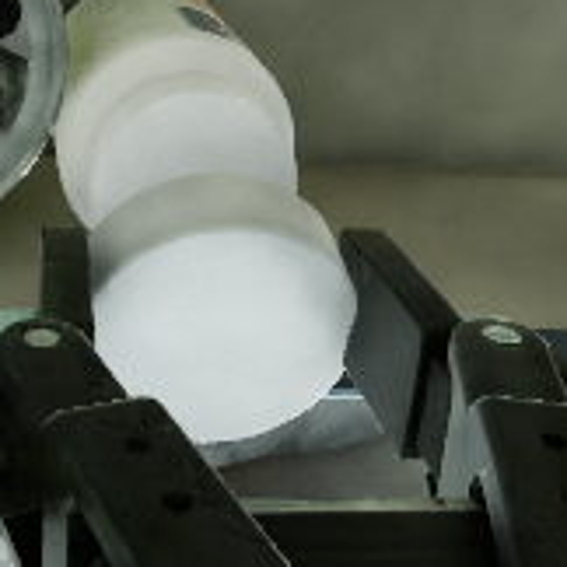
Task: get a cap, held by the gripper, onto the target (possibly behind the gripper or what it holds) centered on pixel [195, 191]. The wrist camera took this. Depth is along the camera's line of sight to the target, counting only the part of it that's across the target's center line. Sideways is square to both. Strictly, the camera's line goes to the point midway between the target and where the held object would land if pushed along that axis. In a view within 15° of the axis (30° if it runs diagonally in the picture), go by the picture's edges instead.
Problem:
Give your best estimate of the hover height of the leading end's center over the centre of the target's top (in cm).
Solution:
2.45 cm

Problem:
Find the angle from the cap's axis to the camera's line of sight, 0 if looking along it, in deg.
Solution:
40°

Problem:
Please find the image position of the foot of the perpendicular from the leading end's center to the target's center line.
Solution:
[219, 244]

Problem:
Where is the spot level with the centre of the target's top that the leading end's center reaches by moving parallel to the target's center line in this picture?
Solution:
[181, 227]

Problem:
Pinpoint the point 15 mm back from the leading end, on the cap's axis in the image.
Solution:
[217, 342]

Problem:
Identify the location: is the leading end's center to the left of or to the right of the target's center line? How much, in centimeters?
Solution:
Left, 0.52 cm

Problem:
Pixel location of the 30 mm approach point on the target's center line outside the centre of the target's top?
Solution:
[226, 258]

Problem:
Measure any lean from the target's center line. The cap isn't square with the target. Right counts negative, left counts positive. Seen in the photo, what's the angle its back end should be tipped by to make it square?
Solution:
-6°

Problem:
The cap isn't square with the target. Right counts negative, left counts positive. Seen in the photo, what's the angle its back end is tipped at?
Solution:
6°

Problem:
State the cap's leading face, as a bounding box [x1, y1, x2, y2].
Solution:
[71, 171, 337, 382]

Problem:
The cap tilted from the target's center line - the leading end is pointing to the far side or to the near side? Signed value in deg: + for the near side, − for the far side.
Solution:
10

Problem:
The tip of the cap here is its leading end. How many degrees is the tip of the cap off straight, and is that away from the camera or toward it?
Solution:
10°, toward the camera

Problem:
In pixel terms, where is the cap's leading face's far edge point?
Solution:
[246, 373]

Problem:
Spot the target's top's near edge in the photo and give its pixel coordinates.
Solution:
[156, 99]

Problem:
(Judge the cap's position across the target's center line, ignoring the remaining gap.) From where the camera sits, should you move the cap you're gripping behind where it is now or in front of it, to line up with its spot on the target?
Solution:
In front

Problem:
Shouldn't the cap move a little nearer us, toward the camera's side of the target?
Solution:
Yes
